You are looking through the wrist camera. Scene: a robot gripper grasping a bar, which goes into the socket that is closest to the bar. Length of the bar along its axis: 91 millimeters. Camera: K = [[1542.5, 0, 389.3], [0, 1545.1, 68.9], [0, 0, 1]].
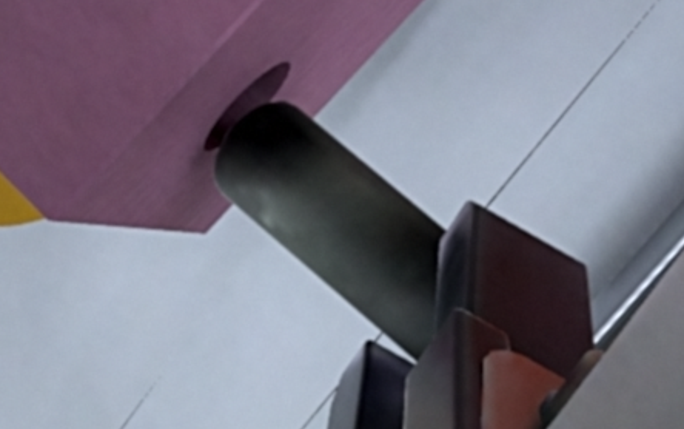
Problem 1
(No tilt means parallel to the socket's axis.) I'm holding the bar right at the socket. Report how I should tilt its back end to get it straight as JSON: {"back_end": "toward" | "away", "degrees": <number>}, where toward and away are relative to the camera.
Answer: {"back_end": "away", "degrees": 6}

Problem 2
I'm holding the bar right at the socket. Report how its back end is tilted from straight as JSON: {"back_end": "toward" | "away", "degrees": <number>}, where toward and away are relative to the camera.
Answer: {"back_end": "toward", "degrees": 6}

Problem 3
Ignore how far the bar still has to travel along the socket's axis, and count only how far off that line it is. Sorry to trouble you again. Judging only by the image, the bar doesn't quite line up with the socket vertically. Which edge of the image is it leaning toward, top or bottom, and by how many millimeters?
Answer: Bottom, 3.3 mm

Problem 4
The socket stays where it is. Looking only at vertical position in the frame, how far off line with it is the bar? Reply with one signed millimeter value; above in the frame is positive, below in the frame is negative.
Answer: -3.3 mm

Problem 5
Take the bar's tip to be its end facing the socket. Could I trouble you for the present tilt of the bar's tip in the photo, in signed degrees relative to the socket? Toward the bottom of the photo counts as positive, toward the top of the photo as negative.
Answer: +4°

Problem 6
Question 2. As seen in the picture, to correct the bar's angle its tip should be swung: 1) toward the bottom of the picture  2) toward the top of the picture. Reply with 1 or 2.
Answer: 2

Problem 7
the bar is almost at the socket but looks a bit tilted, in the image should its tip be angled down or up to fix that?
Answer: its tip should be angled up.
